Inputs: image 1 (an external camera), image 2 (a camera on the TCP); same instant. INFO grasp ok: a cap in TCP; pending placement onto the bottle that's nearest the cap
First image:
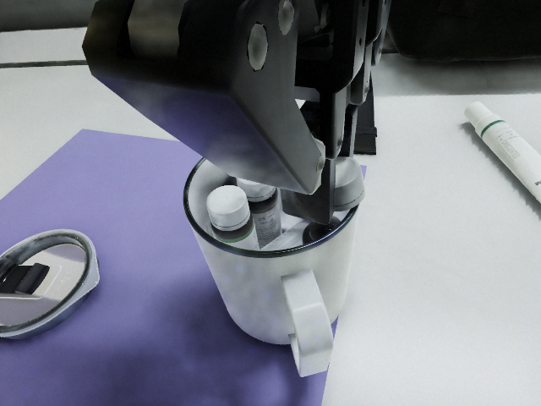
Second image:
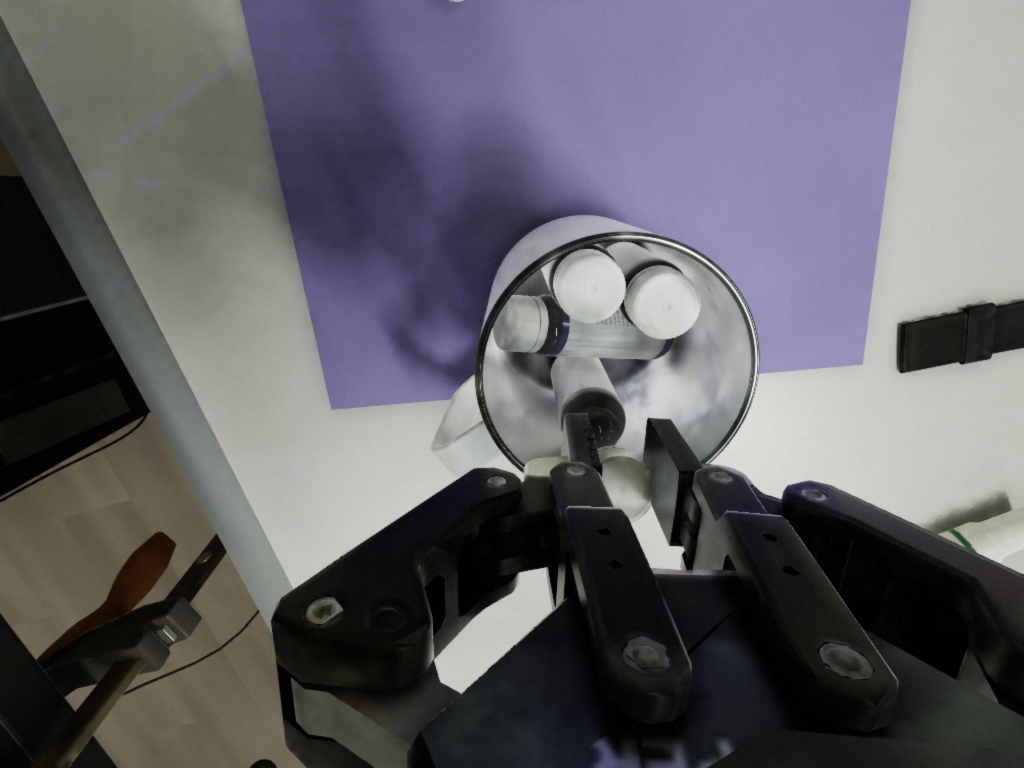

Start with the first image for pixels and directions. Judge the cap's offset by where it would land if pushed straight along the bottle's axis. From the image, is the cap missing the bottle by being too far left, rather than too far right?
No

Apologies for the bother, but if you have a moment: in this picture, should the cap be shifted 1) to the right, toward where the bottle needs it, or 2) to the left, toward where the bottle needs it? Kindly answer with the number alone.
2

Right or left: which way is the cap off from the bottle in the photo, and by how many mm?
Right, 5.9 mm

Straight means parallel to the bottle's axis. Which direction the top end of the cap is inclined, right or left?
It is inclined to the left.
